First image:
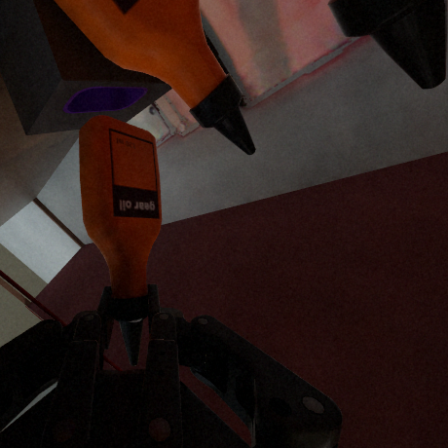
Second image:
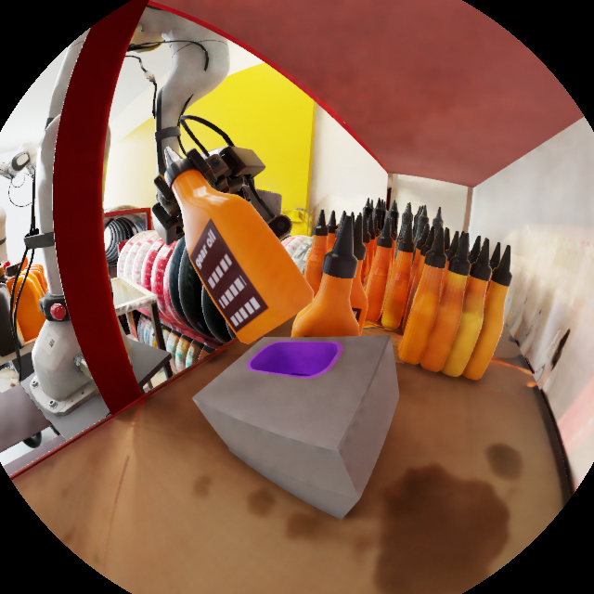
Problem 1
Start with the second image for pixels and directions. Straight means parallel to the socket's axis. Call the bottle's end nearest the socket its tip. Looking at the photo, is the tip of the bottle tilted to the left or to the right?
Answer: To the right.

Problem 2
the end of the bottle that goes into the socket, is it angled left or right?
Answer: right

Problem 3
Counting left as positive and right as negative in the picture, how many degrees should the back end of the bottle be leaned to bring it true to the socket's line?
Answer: -13°

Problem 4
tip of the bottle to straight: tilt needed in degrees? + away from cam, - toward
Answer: +18°

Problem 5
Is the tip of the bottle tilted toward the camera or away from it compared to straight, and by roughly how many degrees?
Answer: Toward the camera, 18°

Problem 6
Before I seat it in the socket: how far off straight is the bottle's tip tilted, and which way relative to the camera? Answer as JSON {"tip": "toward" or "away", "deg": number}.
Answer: {"tip": "toward", "deg": 18}
